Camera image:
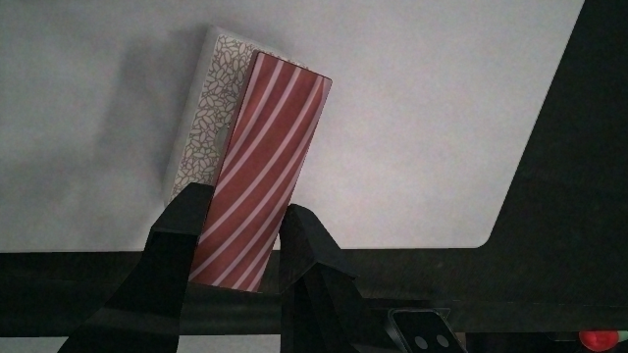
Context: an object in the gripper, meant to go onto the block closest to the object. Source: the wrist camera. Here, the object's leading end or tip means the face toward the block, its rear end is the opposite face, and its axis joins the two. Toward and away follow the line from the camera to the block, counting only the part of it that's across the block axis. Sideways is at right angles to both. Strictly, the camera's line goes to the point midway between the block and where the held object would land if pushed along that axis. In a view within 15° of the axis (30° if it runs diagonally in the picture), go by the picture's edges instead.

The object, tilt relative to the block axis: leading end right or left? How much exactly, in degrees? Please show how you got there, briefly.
Leading end at (253, 172)
10 mm back along its center line: (258, 182)
If it were straight, that would be at (260, 186)
The difference has a component of 0.4 px left
At about 3.2 px/mm, that's 0.4 / 3.2 = 0.1 mm
Its rear end leans asin(0.1 / 10) = 1° that way, so its leading end points right
So: right, 1 deg
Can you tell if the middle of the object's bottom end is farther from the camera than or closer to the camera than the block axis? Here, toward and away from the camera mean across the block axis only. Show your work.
Leading end at (253, 172), block at (236, 142)
Gap along the axis ≈ 24.2 mm
Pushed straight on, it lands at (238, 146)
Its miss has a component of 4.4 px farther from the camera
Scale that way ≈ 2.46 px/mm
Offset = 4.4 / 2.46 = 1.8 mm
So: farther
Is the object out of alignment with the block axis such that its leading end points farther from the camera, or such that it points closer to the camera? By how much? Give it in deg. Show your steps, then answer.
Leading end at (253, 172)
10 mm back along its center line: (258, 182)
If it were straight, that would be at (260, 186)
The difference has a component of 4.2 px closer to the camera
At about 2.76 px/mm, that's 4.2 / 2.76 = 1.5 mm
Its rear end leans asin(1.5 / 10) = 9° that way, so its leading end points farther from the camera
So: farther, 9 deg
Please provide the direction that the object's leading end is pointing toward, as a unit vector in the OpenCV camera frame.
[-0.27, -0.31, 0.91]
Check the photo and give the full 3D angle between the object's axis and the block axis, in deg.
9 deg
